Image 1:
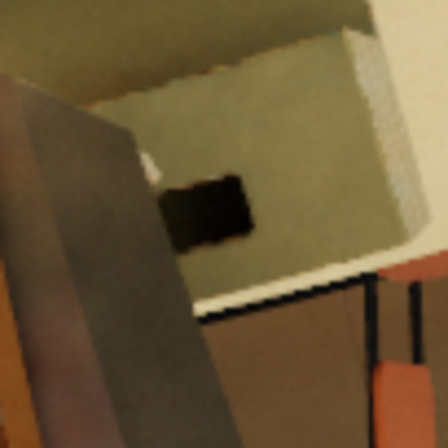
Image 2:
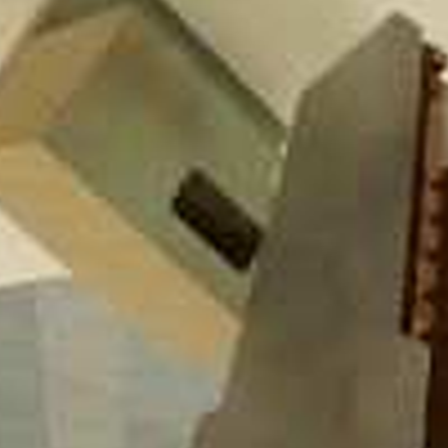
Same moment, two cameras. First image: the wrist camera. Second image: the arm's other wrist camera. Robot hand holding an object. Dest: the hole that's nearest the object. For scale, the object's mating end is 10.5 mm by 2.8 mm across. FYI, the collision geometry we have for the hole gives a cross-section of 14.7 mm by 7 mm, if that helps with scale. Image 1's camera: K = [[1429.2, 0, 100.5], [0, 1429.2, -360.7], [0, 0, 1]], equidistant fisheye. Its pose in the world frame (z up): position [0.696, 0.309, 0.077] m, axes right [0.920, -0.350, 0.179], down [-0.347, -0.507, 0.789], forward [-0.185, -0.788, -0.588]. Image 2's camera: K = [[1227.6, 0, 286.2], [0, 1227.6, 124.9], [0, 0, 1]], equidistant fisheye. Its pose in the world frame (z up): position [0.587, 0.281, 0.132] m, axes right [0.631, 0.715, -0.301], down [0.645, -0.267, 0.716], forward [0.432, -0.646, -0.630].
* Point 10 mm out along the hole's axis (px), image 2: (267, 218)
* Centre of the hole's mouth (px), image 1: (178, 221)
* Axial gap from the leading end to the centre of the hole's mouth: 9.1 mm
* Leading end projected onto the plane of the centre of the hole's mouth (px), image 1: (168, 171)
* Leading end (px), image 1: (143, 175)
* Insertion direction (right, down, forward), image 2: [-0.63, 0.10, 0.77]
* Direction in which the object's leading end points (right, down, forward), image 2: [-0.49, 0.22, 0.84]
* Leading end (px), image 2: (284, 187)

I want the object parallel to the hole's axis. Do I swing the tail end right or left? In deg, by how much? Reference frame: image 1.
Right, 11 deg

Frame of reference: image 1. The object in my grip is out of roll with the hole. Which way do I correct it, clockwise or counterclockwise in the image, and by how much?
Clockwise, by 18°.

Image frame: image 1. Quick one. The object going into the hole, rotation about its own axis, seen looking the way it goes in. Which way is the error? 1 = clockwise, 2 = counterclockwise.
2

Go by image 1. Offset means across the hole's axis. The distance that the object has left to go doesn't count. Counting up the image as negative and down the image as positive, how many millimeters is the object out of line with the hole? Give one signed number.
-5.1 mm

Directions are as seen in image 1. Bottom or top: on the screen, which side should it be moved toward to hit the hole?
bottom
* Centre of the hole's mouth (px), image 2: (219, 221)
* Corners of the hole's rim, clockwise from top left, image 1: (102, 206), (238, 169), (257, 234), (120, 271)
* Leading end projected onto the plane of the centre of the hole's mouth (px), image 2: (240, 191)

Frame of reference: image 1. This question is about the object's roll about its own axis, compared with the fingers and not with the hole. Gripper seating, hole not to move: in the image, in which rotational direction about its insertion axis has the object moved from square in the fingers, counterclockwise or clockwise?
Counterclockwise

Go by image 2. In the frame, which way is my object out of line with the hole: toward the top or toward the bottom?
top

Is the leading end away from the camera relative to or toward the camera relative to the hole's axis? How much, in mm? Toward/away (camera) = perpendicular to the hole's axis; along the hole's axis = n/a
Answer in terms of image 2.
Away, 3.7 mm
